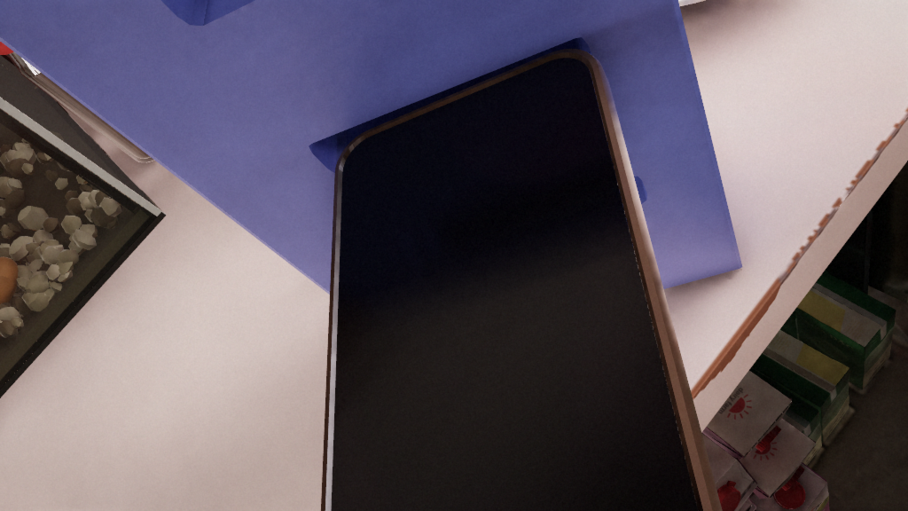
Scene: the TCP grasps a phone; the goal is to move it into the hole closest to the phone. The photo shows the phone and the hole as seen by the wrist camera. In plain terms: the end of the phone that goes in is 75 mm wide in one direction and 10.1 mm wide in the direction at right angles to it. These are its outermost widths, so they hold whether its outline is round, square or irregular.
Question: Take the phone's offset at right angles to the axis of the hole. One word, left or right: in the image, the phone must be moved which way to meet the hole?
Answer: left
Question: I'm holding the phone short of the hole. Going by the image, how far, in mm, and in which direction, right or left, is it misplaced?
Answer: 3.9 mm, right
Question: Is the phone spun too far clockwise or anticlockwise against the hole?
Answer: anticlockwise
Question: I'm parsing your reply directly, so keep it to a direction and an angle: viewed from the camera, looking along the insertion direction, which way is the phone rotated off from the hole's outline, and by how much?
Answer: counterclockwise 2°
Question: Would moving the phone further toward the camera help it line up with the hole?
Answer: No
